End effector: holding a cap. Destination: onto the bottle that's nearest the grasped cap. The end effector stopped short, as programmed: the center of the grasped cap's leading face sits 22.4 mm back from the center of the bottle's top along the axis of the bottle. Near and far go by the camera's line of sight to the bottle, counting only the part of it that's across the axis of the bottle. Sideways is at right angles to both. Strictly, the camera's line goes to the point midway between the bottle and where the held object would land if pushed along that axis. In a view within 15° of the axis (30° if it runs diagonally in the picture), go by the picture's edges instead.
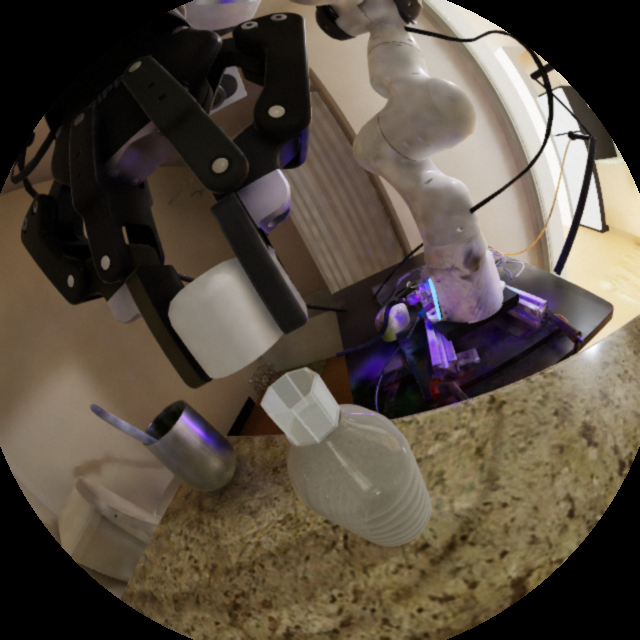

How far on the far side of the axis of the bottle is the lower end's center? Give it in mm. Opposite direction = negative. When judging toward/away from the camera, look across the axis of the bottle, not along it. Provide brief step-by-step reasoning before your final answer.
Lower end at (247, 345), bottle at (288, 389)
Gap along the axis ≈ 22.4 mm
Pushed straight on, it lands at (286, 398)
Its miss has a component of 6.4 px to the near side
Scale that way ≈ 1.56 px/mm
Offset = 6.4 / 1.56 = 4.1 mm
Answer: -4.1
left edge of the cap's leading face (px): (208, 374)
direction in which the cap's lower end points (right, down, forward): [0.47, 0.81, 0.34]
